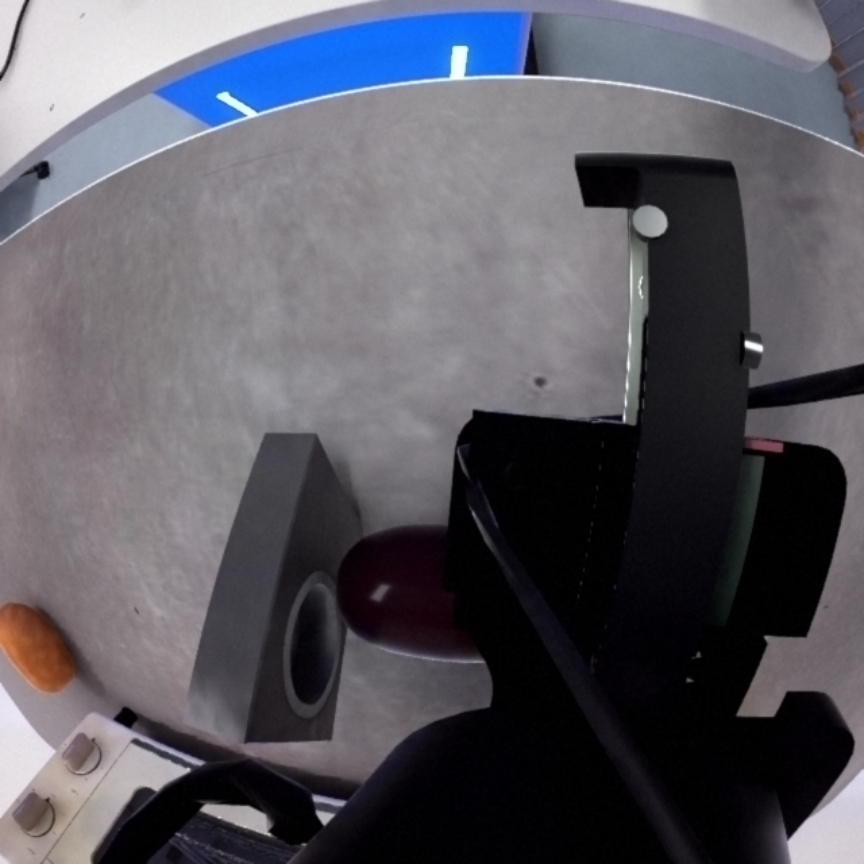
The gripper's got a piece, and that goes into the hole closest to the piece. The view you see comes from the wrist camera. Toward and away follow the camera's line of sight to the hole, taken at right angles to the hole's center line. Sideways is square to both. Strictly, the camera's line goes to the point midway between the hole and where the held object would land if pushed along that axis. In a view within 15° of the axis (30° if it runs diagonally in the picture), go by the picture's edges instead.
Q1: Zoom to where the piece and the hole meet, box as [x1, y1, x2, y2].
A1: [250, 420, 620, 790]
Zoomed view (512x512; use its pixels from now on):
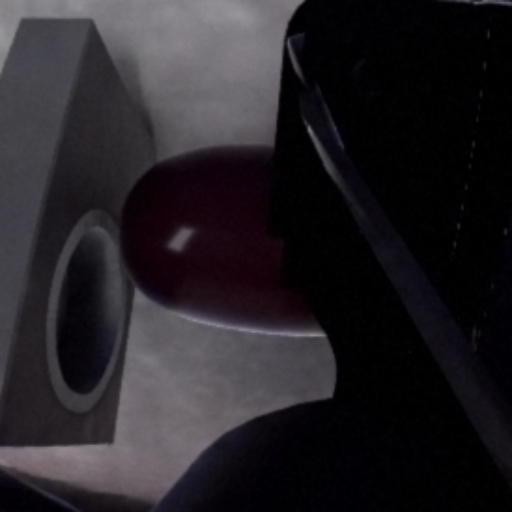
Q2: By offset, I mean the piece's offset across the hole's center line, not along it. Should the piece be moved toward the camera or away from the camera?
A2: toward the camera
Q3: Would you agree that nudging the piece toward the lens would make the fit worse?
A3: No
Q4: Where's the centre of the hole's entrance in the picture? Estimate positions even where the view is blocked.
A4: [92, 311]
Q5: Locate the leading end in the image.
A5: [123, 222]
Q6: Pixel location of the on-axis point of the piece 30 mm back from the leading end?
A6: [251, 241]
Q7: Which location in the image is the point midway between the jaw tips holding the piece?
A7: [492, 229]
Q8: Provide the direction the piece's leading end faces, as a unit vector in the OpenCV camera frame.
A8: [-0.99, -0.08, 0.14]
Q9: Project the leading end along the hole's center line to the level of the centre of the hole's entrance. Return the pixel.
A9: [107, 220]
